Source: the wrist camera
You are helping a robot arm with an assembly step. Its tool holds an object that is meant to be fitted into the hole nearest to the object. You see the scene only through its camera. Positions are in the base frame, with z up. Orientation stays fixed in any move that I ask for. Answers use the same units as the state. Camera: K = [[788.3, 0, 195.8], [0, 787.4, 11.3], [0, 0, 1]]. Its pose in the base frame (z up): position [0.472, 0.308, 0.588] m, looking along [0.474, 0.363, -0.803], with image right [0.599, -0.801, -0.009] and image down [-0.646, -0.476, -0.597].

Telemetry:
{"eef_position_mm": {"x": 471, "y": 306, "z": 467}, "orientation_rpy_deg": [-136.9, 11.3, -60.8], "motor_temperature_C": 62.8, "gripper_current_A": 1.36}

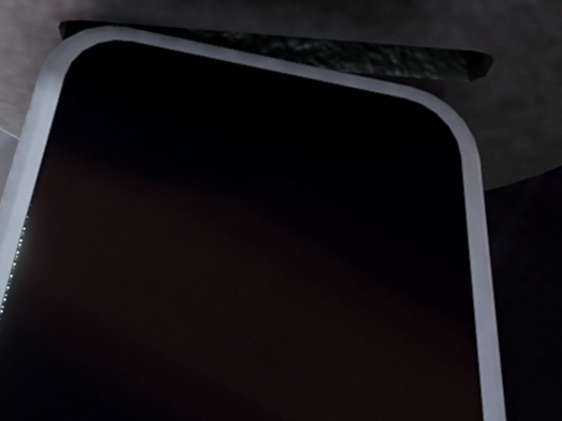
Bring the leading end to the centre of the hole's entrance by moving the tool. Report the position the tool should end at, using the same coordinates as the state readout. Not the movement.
{"x": 473, "y": 306, "z": 469}
